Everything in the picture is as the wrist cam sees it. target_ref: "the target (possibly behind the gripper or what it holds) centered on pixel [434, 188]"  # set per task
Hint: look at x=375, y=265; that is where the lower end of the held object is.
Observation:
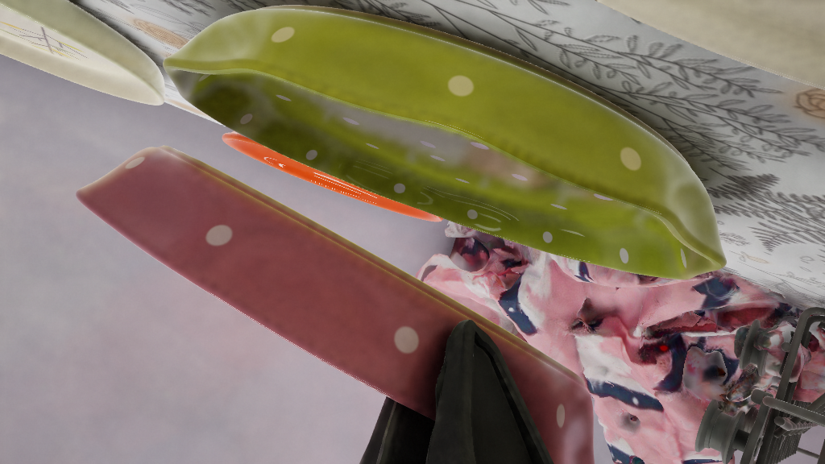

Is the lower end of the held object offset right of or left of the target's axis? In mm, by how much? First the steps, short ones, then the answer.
Leading end at x=375, y=265, target at x=434, y=188
Gap along the axis ≈ 34.6 mm
Pushed straight in, it lands at x=406, y=179
Its miss has a component of 29.6 px left
Scale that way ≈ 2.64 px/mm
Offset = 29.6 / 2.64 = 11.2 mm
Answer: left, 11.2 mm

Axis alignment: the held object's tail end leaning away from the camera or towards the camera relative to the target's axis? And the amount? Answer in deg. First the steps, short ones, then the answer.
If it were straight, the held object would be seen about 91° from end-on
It's seen about 88° from end-on
Its tail end leans 91 - 88 = 3° towards the camera, so its leading end points away from the camera
Answer: towards, 3°

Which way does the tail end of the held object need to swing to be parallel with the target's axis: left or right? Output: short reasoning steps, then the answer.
Leading end at x=375, y=265
20 mm back along its center line: x=349, y=311
If it were straight, that would be at x=357, y=315
The difference has a component of 8.6 px left
At about 2.66 px/mm, that's 8.6 / 2.66 = 3.2 mm
Its tail end leans asin(3.2 / 20) = 9° that way, so its leading end points right
Answer: right

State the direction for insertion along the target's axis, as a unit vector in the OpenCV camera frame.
[0.34, -0.94, 0.05]

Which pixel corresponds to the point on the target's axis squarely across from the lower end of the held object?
x=403, y=275
